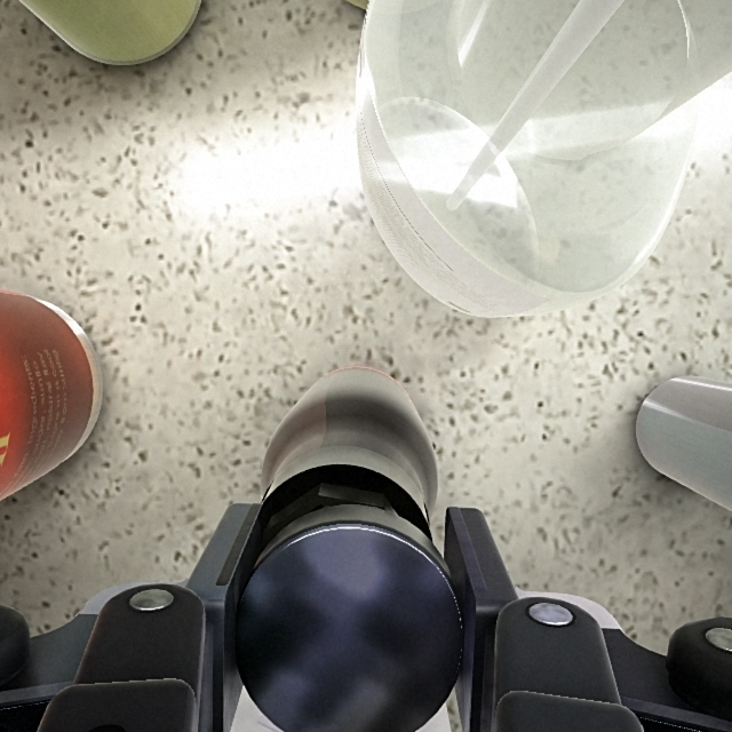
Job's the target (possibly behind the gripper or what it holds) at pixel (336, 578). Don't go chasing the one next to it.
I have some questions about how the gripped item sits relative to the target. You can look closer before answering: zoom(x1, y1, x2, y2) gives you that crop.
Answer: zoom(240, 422, 550, 732)
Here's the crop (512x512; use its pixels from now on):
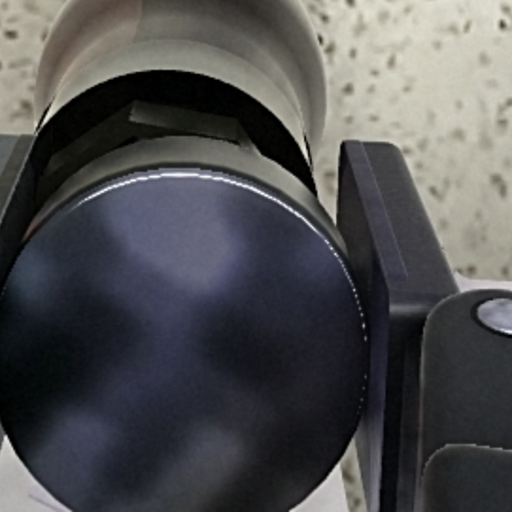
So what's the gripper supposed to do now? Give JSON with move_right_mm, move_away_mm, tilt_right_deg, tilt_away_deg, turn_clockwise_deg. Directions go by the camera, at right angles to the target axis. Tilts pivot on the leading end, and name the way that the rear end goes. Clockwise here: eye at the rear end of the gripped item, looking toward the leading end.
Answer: {"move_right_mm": -2.7, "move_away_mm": -3.3, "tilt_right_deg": 0, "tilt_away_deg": 3, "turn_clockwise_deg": 0}
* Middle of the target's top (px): [159, 258]
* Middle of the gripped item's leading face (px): [183, 306]
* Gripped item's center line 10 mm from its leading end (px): [180, 347]
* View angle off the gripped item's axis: 20 degrees
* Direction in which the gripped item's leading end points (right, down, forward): [0.01, -0.02, 1.00]
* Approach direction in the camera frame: [0.01, -0.07, 1.00]
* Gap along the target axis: 2.9 mm
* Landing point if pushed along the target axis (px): [184, 294]
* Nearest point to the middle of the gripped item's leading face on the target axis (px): [158, 269]
